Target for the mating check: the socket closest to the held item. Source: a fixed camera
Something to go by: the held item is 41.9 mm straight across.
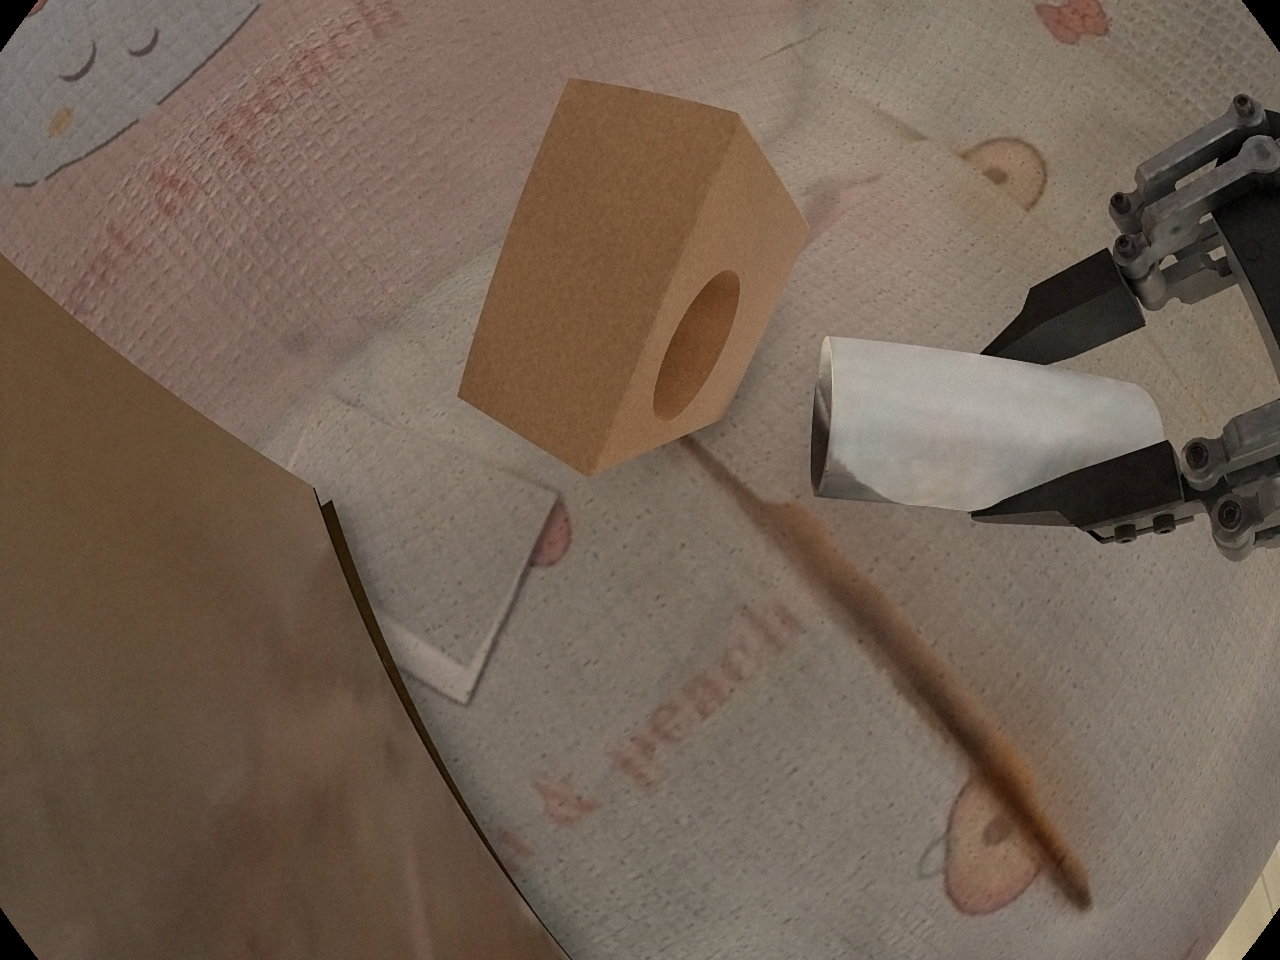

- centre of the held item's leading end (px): [820, 416]
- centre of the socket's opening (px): [699, 347]
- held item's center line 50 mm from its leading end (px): [993, 435]
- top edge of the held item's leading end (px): [825, 335]
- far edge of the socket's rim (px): [718, 357]
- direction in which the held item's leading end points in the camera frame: [-0.97, -0.09, 0.21]
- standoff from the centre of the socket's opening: 35.9 mm
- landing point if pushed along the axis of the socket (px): [702, 355]
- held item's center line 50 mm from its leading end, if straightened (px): [980, 510]

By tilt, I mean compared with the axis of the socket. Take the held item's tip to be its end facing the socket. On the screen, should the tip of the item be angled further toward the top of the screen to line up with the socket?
Yes

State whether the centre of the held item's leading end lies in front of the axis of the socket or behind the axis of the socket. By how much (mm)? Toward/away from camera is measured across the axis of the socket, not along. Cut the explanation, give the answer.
behind, 5.7 mm

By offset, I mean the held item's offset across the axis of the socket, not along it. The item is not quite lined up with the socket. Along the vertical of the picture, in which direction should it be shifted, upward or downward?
Upward

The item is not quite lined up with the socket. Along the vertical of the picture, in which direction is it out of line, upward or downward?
Downward

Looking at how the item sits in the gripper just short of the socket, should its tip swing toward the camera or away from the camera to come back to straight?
Its tip should swing 10° away from the camera.

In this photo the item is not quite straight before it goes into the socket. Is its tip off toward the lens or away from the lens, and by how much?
Toward the lens, 10°
